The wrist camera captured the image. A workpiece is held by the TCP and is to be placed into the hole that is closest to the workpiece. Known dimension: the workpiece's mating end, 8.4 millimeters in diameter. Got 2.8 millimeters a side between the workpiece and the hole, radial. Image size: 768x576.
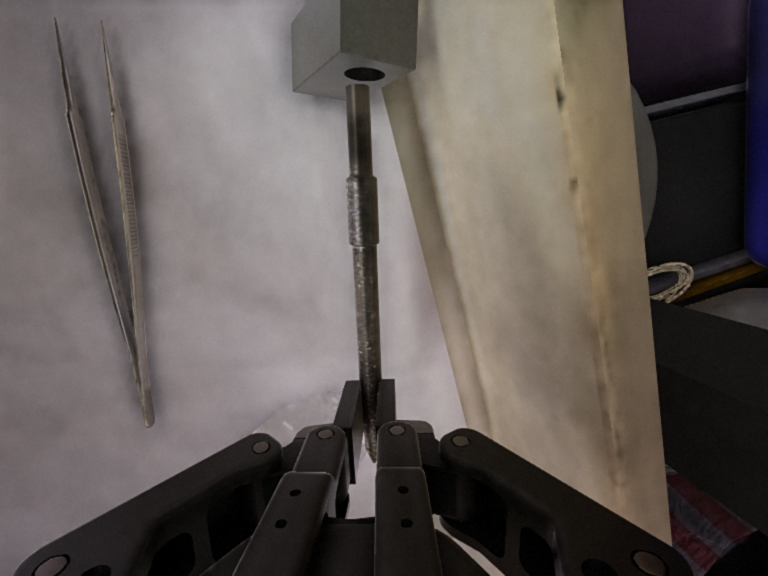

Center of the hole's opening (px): (364, 74)
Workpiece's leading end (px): (357, 86)
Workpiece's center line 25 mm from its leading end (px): (360, 163)
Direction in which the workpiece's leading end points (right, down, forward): [-0.03, -0.97, -0.25]

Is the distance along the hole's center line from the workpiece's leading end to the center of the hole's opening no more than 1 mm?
No
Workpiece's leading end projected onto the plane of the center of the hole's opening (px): (357, 72)
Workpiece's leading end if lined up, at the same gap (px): (364, 88)

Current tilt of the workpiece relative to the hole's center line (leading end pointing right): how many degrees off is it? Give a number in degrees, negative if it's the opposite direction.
-3.4

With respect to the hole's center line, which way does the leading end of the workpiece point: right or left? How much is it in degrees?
3.4 degrees left

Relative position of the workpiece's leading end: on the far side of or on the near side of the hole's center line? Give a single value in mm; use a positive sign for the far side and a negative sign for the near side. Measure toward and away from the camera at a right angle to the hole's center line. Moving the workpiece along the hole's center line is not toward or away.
-1

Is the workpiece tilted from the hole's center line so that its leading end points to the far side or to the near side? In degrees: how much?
2.3 degrees to the near side
